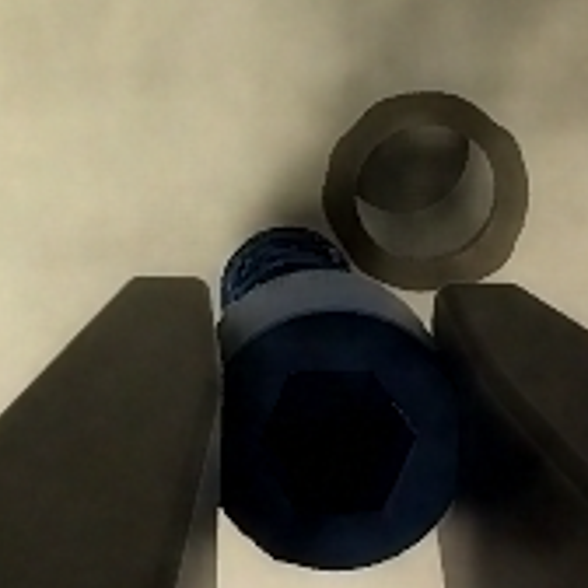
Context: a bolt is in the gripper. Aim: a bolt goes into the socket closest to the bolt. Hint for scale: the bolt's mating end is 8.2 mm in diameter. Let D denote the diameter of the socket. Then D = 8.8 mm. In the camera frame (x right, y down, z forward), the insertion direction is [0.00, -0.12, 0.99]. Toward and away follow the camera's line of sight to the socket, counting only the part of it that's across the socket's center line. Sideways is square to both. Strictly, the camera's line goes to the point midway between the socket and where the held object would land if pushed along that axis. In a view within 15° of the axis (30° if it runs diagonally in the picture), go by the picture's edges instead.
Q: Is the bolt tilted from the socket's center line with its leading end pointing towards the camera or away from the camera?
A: away

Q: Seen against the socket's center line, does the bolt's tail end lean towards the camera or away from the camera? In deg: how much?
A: 5 degrees towards

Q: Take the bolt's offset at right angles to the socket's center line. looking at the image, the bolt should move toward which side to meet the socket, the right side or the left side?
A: the right side

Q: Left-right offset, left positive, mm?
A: 10 mm

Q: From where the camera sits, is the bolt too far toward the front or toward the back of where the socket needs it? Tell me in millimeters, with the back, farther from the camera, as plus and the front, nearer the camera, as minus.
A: +2 mm

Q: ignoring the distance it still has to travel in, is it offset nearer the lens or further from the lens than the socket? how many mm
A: further from the lens, 2 mm

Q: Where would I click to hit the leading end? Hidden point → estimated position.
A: (286, 290)

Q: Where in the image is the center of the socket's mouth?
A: (426, 193)

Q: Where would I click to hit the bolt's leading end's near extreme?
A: (261, 227)

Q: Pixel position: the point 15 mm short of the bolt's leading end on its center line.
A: (309, 361)

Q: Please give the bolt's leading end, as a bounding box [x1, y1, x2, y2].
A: [219, 224, 352, 356]

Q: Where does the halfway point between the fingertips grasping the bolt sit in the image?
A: (290, 378)

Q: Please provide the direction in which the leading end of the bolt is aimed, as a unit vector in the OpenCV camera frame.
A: [0.01, -0.02, 1.00]

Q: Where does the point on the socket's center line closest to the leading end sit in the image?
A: (432, 205)

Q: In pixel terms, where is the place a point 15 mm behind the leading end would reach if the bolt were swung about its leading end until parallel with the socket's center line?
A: (312, 388)

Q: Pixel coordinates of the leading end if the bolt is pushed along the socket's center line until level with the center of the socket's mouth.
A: (282, 277)
